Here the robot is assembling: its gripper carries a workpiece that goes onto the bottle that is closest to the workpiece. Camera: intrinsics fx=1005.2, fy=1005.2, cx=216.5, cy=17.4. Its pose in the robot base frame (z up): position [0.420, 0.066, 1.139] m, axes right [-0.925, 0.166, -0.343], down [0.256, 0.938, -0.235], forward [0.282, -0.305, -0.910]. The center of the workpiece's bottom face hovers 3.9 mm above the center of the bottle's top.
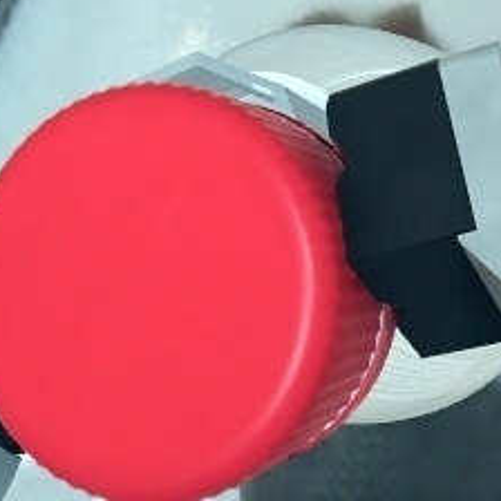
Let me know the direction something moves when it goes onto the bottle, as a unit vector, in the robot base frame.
[0.00, 0.00, -1.00]
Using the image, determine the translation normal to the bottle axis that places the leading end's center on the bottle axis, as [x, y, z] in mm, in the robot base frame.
[3.6, -10.2, 0.0]
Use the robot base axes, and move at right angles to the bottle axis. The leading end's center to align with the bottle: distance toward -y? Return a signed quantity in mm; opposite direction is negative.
10
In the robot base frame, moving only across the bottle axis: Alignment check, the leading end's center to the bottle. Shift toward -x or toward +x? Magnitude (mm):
+x, 4 mm
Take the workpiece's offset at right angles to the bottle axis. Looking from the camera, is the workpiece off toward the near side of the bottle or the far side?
Near side
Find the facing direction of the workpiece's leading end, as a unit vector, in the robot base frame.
[-0.01, -0.02, -1.00]
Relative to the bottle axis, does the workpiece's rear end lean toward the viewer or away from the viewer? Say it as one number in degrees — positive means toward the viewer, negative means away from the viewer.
0.1
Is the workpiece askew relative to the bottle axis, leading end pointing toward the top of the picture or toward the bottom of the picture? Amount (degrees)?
up, 1.3 deg
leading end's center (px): (228, 278)
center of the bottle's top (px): (191, 180)
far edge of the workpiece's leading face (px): (77, 255)
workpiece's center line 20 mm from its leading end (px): (138, 284)
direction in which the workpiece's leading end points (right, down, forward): [0.34, 0.21, 0.91]
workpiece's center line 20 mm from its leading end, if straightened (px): (138, 278)
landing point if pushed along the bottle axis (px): (242, 278)
